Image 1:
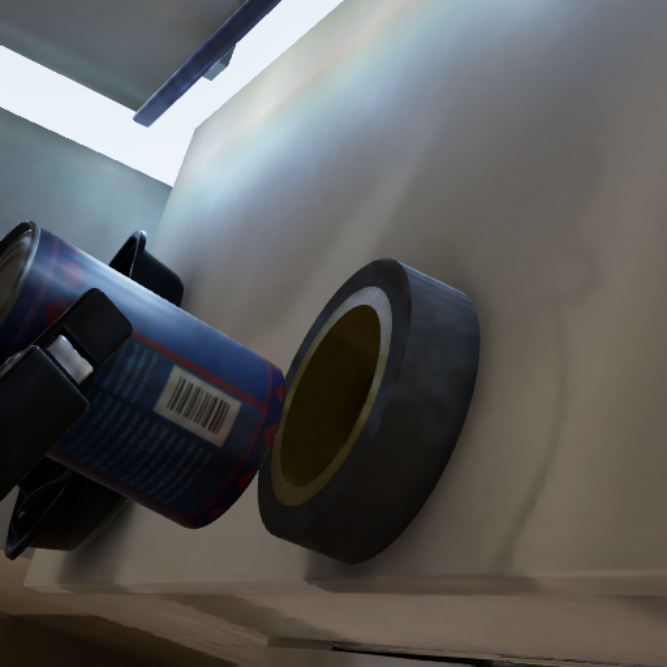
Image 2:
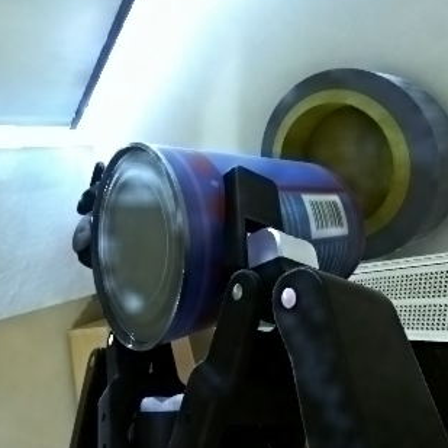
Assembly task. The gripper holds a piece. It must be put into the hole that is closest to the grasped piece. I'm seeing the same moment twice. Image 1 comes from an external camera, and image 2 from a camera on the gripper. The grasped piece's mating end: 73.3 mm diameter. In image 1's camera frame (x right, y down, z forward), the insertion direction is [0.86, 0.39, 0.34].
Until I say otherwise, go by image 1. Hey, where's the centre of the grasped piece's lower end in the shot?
[230, 445]
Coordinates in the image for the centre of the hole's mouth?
[328, 394]
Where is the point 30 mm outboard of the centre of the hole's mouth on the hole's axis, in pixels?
[263, 366]
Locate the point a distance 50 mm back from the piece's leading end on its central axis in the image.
[125, 387]
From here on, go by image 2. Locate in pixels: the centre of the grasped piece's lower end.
[302, 224]
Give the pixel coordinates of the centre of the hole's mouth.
[327, 164]
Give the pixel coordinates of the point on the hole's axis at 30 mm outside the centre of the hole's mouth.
[297, 167]
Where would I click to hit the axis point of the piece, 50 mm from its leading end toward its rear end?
[243, 229]
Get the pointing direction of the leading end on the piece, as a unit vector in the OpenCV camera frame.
[0.79, 0.09, 0.61]
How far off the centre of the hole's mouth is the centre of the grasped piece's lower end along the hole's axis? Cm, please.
2.8 cm
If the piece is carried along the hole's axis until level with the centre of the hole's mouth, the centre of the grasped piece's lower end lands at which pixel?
[330, 217]
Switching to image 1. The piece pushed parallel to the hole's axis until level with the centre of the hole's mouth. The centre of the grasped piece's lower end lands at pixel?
[293, 471]
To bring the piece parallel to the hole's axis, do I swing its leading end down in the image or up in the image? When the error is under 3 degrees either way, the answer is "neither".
Up
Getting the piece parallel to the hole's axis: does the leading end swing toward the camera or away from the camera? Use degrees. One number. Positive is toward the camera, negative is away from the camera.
5
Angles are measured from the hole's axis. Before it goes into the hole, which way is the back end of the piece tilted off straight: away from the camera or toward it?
The back end is tilted 5° toward the camera.
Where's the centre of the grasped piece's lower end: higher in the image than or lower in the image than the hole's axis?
Lower
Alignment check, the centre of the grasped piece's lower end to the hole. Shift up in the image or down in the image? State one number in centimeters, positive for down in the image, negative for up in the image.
-3.4
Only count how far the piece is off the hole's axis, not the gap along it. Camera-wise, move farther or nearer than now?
Nearer
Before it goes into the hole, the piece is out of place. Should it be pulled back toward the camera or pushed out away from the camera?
Pulled back
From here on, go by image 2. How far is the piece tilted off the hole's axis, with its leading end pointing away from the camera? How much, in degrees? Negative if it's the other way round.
5
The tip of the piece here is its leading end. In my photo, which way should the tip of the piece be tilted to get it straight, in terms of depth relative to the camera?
Toward the camera
